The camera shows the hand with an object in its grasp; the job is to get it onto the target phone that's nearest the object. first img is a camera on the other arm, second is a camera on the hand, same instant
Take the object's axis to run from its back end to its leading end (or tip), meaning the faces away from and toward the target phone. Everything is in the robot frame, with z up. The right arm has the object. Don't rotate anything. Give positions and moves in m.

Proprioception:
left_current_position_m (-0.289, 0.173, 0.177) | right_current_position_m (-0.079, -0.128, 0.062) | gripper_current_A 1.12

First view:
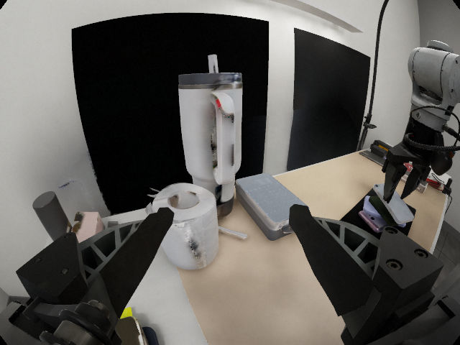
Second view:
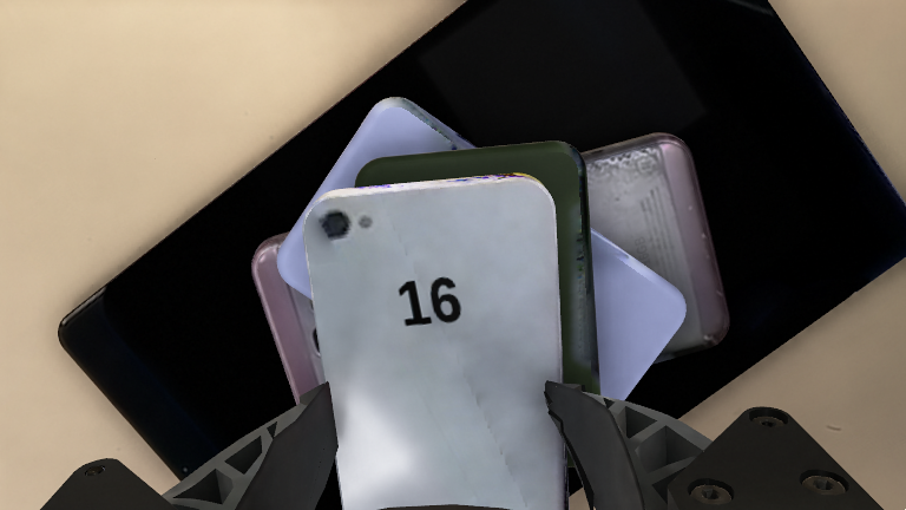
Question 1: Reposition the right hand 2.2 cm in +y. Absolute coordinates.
(-0.079, -0.106, 0.062)
